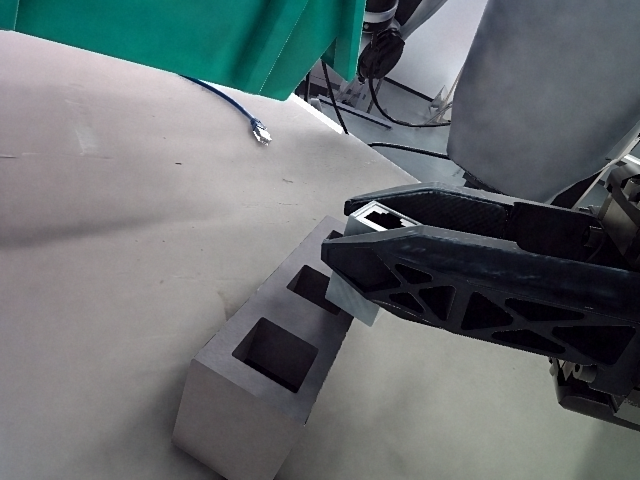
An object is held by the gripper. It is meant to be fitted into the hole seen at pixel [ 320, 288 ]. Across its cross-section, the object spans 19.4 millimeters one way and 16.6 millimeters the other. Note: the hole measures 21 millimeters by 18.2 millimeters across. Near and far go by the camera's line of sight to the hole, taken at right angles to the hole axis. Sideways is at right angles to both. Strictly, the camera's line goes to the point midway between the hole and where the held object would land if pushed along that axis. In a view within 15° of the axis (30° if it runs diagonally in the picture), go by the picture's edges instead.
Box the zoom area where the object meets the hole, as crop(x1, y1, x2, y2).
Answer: crop(250, 150, 490, 390)
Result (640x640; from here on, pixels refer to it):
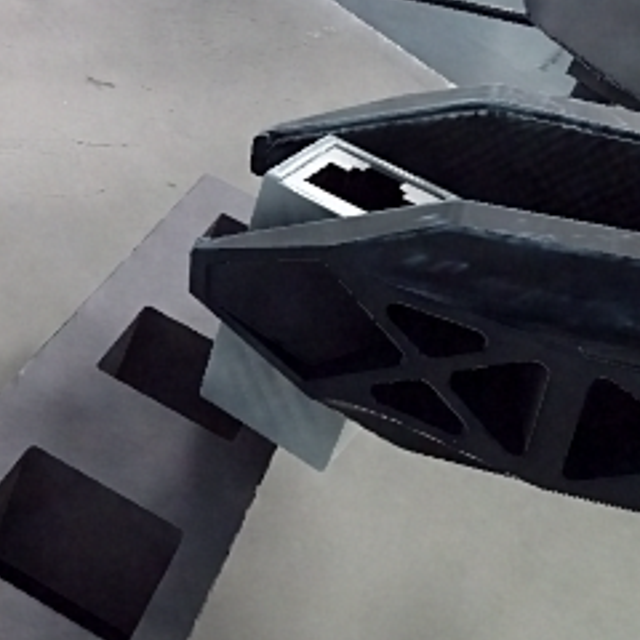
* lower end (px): (288, 404)
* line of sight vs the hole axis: 52°
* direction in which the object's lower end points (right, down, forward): [-0.21, 0.81, 0.54]
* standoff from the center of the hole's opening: 4.0 mm
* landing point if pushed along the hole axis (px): (276, 424)
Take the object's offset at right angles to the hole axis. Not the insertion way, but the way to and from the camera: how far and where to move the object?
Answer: 1.6 mm farther from the camera
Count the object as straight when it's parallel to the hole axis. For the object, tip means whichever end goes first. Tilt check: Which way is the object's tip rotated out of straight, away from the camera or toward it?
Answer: The tip is rotated 3° away from the camera.
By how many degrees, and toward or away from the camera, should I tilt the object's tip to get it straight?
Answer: 3 degrees, toward the camera.
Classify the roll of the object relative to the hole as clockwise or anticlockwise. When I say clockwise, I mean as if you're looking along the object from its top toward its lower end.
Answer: clockwise
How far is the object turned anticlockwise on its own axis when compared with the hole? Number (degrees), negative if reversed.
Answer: -13
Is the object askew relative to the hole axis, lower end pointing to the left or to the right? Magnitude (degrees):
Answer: 7° right
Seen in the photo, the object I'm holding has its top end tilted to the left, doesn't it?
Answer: Yes
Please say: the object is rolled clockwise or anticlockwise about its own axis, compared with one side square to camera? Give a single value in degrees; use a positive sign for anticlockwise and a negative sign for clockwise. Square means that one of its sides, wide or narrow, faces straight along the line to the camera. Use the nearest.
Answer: -16
